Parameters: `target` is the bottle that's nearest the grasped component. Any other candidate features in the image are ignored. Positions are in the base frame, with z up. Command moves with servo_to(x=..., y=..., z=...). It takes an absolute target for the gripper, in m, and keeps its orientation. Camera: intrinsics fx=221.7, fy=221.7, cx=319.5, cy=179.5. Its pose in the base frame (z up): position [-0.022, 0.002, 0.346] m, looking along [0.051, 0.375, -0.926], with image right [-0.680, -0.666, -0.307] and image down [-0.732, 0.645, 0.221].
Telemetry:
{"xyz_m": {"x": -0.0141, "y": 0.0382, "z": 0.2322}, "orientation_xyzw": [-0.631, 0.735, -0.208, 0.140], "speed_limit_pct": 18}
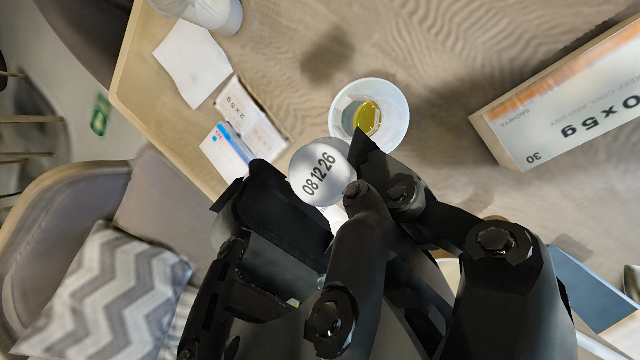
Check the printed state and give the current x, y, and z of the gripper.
{"x": -0.0141, "y": 0.0382, "z": 0.2322}
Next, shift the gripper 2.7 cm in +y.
servo_to(x=-0.0141, y=0.0652, z=0.2322)
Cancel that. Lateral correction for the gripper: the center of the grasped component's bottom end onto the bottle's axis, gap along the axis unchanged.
servo_to(x=-0.0030, y=0.0135, z=0.2322)
